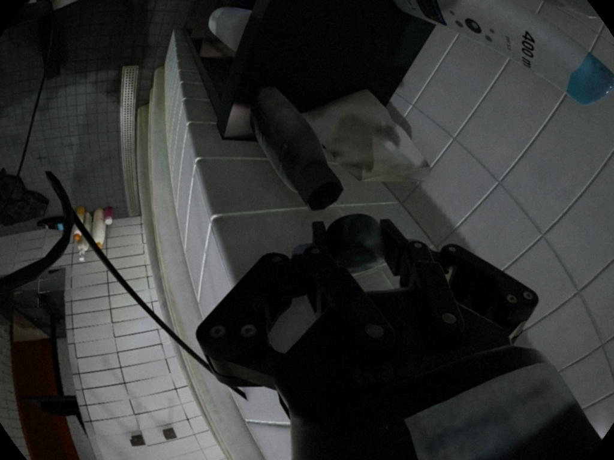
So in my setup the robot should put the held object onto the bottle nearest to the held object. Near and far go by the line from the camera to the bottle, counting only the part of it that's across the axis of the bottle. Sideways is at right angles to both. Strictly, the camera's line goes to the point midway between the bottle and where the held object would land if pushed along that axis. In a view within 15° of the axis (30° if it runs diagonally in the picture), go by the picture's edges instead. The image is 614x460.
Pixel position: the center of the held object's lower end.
[352, 229]

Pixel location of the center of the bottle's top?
[325, 196]

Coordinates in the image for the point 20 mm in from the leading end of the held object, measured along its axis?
[357, 256]

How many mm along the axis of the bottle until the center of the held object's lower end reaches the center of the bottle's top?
32.7 mm

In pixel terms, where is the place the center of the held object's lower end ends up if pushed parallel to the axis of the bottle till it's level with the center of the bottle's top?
[328, 194]

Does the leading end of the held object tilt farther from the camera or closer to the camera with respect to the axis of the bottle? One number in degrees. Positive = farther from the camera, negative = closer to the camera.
+14
